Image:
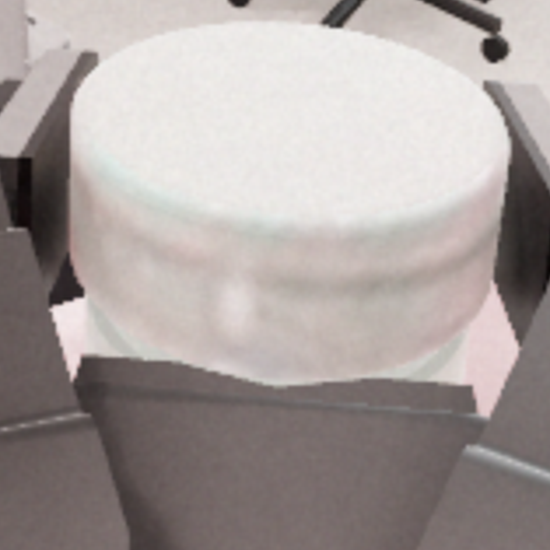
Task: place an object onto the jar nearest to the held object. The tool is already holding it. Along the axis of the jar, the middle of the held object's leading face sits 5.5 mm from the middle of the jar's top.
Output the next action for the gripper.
Shift the object 0.8 mm toward the viewer. Then guide it straight on.

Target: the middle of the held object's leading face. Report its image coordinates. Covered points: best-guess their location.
(280, 236)

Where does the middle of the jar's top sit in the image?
(278, 276)

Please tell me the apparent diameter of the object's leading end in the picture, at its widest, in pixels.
424 px

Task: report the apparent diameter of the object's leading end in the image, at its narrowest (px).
243 px

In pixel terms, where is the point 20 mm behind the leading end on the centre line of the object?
(290, 100)

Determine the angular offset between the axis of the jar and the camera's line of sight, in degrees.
56°

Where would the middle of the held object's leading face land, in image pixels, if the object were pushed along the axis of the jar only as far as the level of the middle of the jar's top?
(278, 272)

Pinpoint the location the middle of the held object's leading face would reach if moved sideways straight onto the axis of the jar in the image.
(280, 239)
